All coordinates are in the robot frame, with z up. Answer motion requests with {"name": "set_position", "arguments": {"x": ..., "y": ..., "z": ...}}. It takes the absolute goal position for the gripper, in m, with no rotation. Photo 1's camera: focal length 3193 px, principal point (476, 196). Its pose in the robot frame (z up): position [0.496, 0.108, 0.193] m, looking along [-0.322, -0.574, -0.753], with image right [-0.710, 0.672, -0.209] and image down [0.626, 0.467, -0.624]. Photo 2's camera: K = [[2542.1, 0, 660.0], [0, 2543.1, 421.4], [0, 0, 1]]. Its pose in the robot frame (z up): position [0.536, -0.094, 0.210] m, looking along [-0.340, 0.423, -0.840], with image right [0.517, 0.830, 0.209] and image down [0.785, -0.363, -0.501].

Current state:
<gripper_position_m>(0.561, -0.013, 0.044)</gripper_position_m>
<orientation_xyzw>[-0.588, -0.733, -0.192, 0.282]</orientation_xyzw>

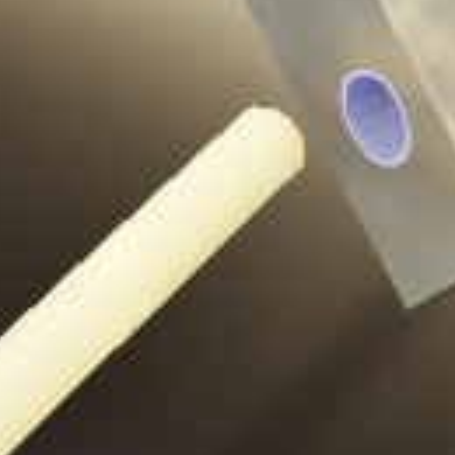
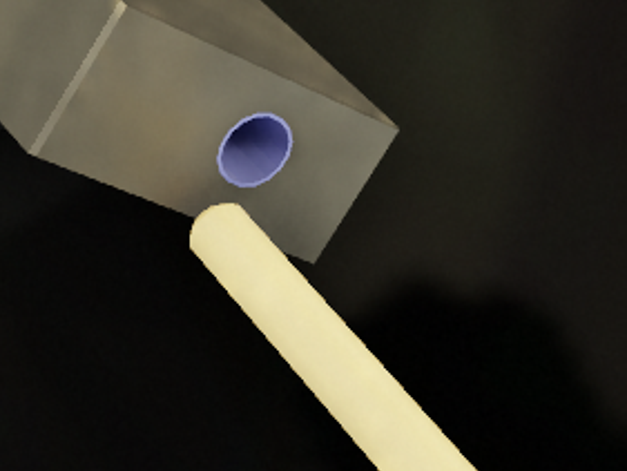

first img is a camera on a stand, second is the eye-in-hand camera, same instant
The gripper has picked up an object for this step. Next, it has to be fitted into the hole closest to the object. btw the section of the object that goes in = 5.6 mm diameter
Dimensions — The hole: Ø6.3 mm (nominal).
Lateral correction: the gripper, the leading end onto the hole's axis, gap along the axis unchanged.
{"name": "set_position", "arguments": {"x": 0.560, "y": -0.007, "z": 0.047}}
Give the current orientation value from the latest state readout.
[-0.588, -0.733, -0.192, 0.282]
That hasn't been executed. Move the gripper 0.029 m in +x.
{"name": "set_position", "arguments": {"x": 0.590, "y": -0.013, "z": 0.044}}
